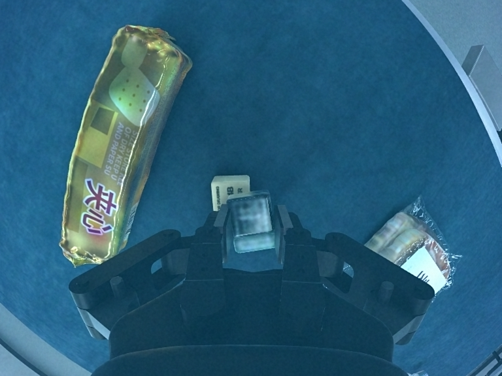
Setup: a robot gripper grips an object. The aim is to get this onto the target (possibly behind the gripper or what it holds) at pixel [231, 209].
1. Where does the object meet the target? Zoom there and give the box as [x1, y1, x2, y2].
[170, 140, 310, 280]
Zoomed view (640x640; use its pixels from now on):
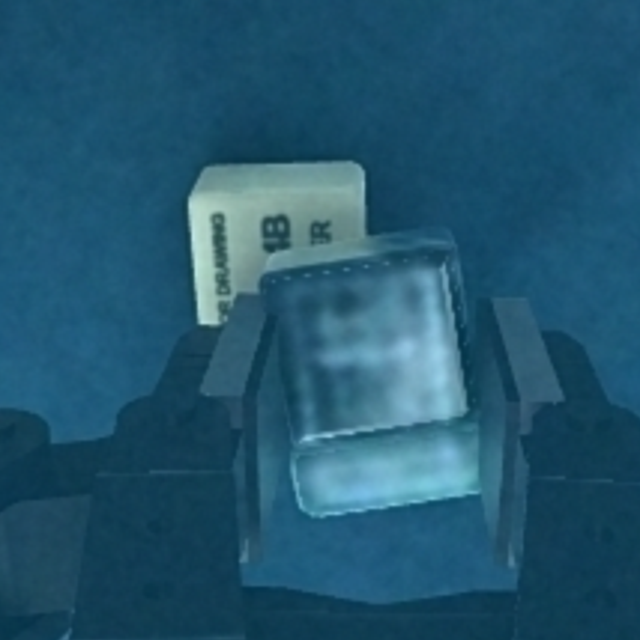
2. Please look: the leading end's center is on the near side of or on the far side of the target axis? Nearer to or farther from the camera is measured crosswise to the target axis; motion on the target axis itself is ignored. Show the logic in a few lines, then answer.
Leading end at (378, 352), target at (281, 316)
Gap along the axis ≈ 6.1 mm
Pushed straight on, it lands at (377, 334)
Its miss has a component of 10.3 px to the far side
Scale that way ≈ 5.96 px/mm
Offset = 10.3 / 5.96 = 1.7 mm
Answer: far side
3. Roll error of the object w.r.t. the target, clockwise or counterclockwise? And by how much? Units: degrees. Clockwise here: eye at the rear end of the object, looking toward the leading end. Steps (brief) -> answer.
Across its leading end, its midline runs from (287, 366) to (469, 337)
Matched to the target, that would run from (286, 354) to (470, 350)
So it's rolled about 8° counterclockwise
Answer: 8 degrees counterclockwise
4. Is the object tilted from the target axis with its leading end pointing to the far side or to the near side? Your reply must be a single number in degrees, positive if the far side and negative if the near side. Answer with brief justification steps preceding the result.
If it were straight, the object would be seen about 26° from end-on
It's seen about 17° from end-on
Its rear end leans 26 - 17 = 9° to the near side, so its leading end points to the far side
Answer: 9
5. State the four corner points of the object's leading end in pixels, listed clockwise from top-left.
(265, 251), (450, 221), (485, 447), (309, 474)
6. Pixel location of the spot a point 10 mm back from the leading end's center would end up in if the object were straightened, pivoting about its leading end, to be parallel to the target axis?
(378, 384)
